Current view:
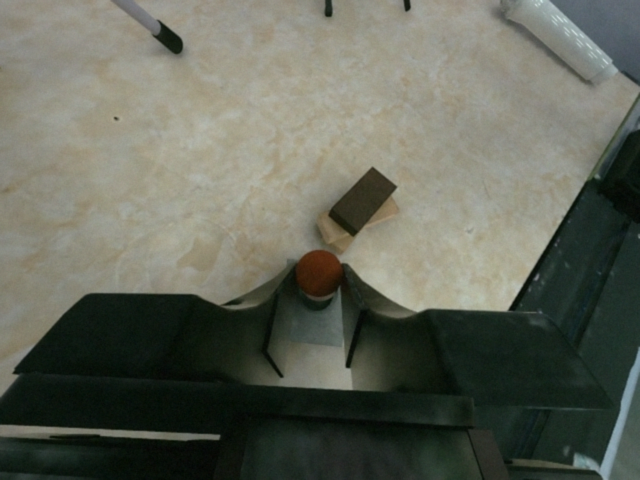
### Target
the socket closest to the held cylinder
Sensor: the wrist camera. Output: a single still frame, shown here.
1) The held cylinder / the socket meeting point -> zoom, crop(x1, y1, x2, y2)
crop(270, 220, 390, 340)
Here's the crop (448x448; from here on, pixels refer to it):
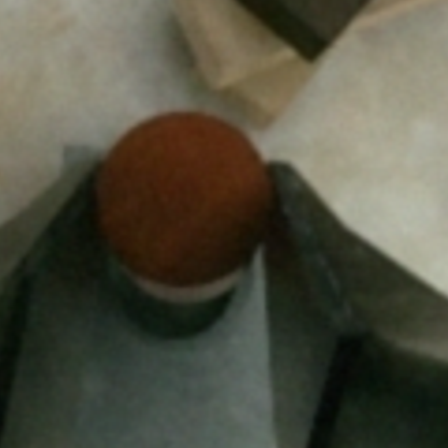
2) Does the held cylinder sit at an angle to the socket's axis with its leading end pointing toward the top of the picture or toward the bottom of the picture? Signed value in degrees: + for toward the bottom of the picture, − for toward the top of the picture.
4
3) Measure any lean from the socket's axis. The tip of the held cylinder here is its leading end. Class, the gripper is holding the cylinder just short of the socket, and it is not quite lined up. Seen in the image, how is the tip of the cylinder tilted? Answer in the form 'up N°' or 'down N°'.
down 4°
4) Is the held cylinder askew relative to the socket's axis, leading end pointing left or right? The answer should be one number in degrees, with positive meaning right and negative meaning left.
9
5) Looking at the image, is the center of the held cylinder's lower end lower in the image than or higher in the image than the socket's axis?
higher
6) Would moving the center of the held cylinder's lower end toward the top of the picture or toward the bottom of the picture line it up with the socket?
down
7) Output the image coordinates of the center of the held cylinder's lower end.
(185, 226)
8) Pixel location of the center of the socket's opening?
(183, 265)
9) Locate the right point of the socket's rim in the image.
(255, 265)
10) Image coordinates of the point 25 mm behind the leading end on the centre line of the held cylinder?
(183, 200)
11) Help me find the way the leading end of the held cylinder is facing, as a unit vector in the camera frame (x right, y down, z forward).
[0.01, 0.37, 0.93]
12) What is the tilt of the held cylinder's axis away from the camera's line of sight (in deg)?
10°
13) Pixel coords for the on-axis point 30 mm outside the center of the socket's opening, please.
(209, 254)
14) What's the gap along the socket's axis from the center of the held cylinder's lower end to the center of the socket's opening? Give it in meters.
Hard to tell when looking along the axis: roughly 0.0060 to 0.0230 m. A side view would settle it.
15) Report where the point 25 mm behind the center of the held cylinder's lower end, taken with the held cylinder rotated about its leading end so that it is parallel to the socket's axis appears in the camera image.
(207, 210)
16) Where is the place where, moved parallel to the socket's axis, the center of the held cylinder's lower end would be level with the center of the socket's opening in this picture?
(179, 231)
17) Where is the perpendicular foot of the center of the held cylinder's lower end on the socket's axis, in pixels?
(189, 262)
